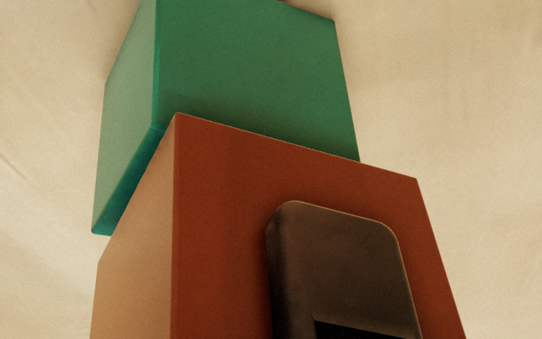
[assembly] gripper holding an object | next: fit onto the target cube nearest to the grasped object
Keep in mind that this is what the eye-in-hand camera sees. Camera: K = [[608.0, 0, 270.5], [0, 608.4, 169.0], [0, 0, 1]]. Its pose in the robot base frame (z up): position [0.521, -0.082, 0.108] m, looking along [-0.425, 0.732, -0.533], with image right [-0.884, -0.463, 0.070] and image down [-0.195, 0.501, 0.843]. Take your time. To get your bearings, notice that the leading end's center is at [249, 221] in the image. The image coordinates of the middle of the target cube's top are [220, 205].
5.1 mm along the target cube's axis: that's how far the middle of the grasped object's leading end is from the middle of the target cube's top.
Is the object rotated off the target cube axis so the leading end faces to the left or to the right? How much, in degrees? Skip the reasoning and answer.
Left, 1°
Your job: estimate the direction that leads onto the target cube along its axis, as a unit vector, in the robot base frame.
[0.00, 0.00, -1.00]
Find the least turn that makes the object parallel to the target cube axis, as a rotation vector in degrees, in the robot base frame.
[-7, -2, 0]
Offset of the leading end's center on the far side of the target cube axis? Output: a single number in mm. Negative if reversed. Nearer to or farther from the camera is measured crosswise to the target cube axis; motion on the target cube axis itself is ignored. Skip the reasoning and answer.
-2
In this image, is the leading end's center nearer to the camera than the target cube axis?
Yes
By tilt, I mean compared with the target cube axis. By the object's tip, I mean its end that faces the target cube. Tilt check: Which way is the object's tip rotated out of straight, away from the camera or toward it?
The tip is rotated 7° away from the camera.
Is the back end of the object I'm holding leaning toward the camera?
Yes.
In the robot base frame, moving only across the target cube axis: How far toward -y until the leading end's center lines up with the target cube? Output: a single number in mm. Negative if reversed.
-4
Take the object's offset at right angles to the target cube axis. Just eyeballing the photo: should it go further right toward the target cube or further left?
It should go further left.
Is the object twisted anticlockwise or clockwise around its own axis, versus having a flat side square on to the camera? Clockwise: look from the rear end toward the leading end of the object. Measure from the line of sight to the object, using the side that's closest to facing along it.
Clockwise
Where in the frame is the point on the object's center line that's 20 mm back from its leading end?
[256, 309]
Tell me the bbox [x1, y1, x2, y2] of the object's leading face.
[97, 109, 417, 294]
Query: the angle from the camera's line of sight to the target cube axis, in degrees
61°
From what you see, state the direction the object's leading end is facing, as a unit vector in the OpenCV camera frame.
[-0.09, -0.77, 0.64]
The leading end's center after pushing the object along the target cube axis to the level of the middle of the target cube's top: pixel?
[248, 199]
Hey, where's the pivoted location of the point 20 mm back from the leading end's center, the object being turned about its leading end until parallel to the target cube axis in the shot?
[254, 314]
